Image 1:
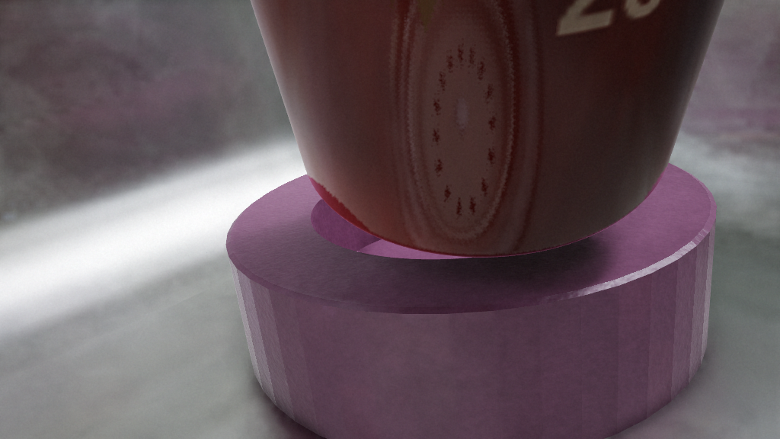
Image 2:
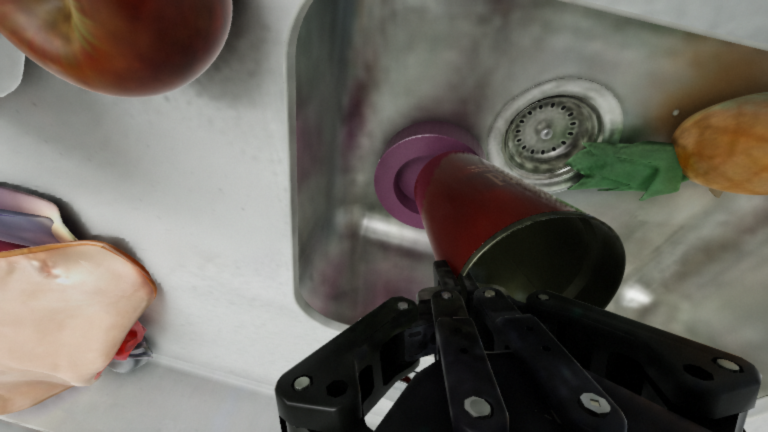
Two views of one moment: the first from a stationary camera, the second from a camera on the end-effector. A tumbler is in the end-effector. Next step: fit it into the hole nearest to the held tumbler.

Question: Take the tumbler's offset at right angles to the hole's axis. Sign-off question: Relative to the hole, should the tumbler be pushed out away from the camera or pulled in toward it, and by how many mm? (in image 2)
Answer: Out away from the camera, 16.9 mm
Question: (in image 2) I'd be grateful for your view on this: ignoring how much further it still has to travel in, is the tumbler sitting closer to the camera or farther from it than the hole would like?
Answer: closer
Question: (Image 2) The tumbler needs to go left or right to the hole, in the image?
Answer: Left
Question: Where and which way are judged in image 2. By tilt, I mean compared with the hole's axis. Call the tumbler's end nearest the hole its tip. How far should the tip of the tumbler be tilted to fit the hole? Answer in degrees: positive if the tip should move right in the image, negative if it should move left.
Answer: +18°
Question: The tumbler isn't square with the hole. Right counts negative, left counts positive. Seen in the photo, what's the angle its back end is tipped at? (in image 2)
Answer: -18°
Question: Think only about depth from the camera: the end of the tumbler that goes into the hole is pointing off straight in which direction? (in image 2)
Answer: Away from the camera
